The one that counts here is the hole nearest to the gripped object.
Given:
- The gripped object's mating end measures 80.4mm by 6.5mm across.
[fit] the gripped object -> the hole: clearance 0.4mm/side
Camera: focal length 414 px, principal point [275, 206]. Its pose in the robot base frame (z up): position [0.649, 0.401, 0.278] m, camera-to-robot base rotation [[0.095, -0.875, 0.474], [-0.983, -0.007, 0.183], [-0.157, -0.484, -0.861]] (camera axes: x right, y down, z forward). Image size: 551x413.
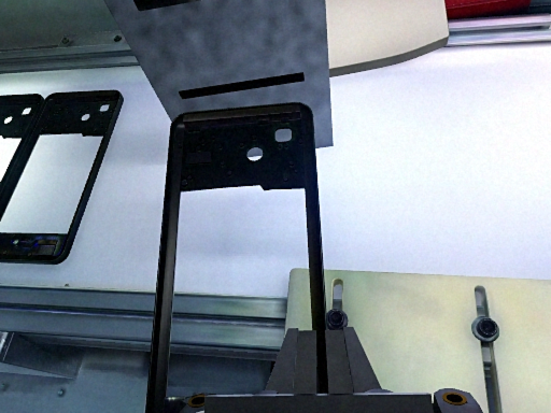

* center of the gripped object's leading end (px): [241, 109]
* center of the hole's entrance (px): [241, 86]
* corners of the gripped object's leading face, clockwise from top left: [179, 111], [303, 100], [304, 107], [182, 118]
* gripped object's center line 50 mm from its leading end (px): [240, 190]
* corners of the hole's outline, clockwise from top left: [178, 91], [303, 72], [304, 81], [182, 99]
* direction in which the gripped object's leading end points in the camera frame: [-0.02, -0.93, 0.38]
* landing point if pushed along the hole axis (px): [241, 66]
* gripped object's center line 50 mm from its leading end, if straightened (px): [242, 183]
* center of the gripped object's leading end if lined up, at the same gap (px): [241, 127]
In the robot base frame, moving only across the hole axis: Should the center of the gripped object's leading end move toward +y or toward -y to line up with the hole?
+y
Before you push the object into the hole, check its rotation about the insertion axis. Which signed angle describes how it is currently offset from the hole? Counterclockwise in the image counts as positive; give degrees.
-1.7°
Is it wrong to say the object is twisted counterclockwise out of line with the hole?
Yes
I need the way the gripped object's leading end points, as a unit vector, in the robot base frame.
[0.99, 0.10, 0.12]
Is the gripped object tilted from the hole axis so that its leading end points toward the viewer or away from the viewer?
toward
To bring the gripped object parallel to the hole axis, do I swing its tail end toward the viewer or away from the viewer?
toward
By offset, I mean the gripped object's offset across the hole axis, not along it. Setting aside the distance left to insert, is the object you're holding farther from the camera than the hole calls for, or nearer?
Nearer
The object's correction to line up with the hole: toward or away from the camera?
Away
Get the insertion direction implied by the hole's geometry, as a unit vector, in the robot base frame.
[0.99, 0.14, 0.00]
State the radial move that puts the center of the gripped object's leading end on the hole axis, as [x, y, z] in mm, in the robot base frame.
[-0.5, 3.6, -15.2]
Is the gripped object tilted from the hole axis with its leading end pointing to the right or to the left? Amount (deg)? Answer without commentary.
right, 0.9 degrees
